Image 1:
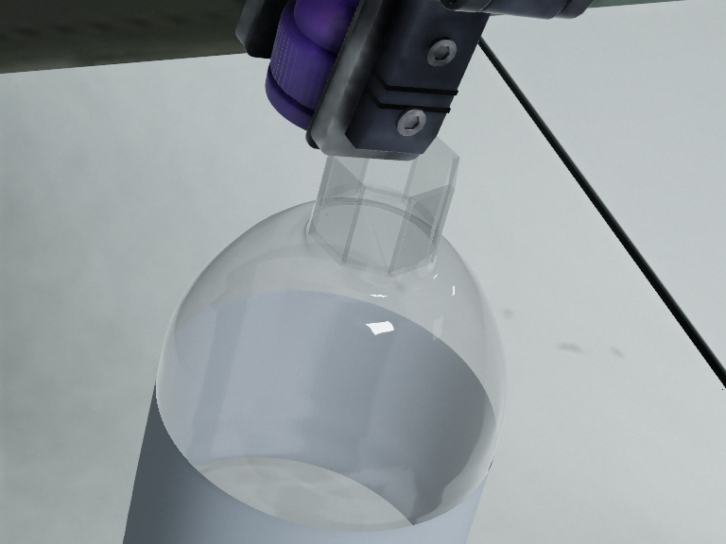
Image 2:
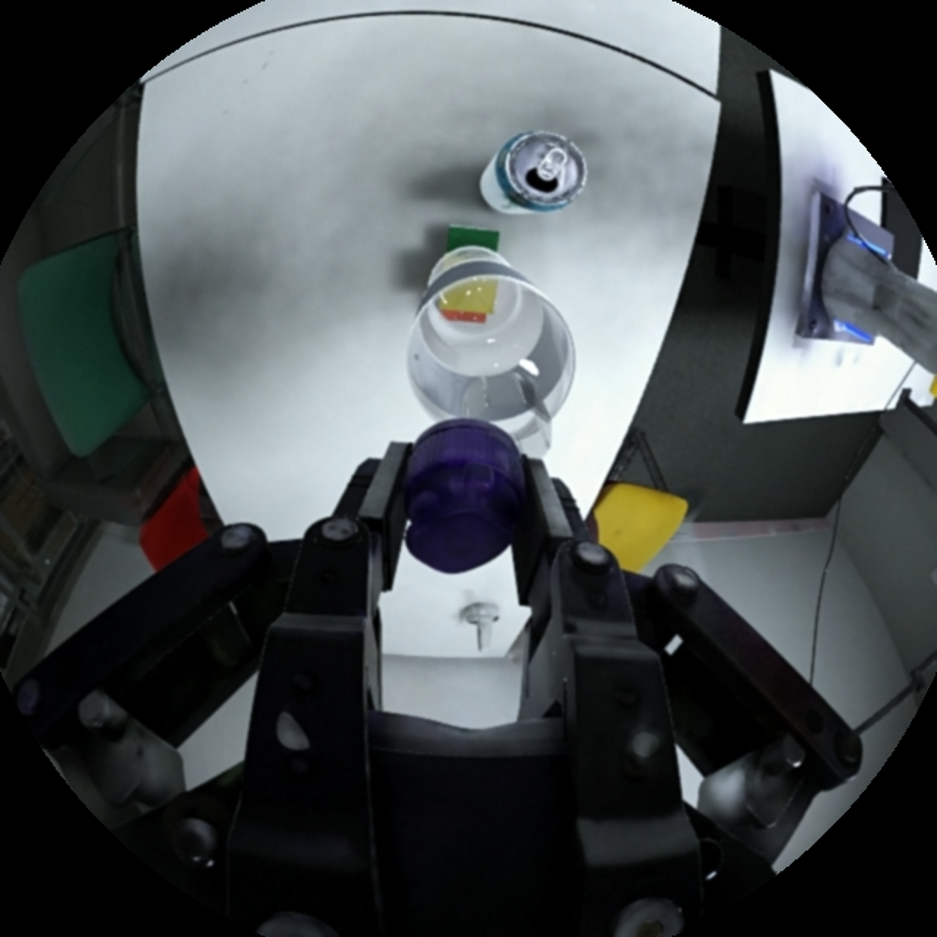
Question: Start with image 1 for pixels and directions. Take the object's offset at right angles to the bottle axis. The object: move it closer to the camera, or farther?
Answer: Closer
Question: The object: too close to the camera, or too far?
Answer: Too far
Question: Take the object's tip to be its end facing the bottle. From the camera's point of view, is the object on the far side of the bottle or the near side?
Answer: The far side
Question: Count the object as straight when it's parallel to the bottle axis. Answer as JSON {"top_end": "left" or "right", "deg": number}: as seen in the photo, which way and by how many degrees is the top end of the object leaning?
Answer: {"top_end": "left", "deg": 2}
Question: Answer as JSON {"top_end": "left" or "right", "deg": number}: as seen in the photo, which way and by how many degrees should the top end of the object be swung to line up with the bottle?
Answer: {"top_end": "right", "deg": 2}
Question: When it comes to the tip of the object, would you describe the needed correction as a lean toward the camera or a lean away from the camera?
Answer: Away
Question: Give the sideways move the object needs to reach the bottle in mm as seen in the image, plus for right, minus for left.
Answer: +12 mm
